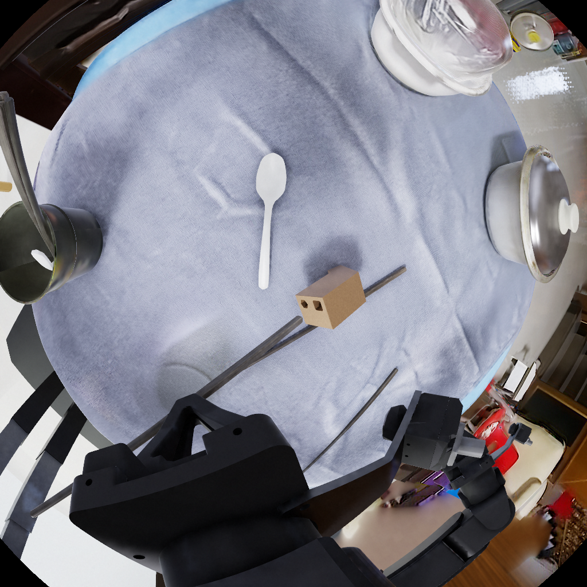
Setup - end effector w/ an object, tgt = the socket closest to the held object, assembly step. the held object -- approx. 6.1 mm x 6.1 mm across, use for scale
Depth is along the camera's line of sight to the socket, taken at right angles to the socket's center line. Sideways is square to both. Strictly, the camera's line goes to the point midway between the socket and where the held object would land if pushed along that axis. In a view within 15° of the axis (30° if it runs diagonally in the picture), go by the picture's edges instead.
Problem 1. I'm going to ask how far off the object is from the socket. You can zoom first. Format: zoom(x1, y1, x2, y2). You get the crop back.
zoom(250, 260, 350, 360)
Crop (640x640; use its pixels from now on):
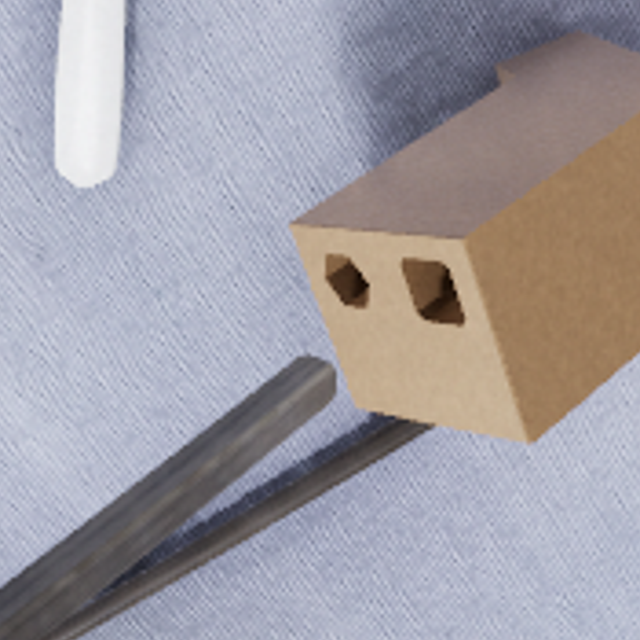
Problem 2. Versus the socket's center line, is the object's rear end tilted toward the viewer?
yes
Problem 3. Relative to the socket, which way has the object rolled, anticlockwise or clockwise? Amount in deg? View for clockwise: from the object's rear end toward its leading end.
Can't tell exactly from this view: probably between 22° clockwise and 14° anticlockwise. A closer look or another angle would help.
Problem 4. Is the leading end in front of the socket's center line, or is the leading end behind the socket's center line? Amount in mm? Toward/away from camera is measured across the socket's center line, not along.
7 mm in front
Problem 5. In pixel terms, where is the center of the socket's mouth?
[432, 291]
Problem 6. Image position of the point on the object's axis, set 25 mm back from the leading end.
[209, 463]
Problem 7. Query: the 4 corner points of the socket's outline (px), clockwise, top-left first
[397, 256], [447, 261], [468, 327], [418, 320]
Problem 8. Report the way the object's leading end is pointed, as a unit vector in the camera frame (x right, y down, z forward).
[0.59, -0.40, 0.70]
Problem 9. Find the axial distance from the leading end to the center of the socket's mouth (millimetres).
27
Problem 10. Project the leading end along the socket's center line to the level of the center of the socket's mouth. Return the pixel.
[454, 277]
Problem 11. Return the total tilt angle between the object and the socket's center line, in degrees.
13
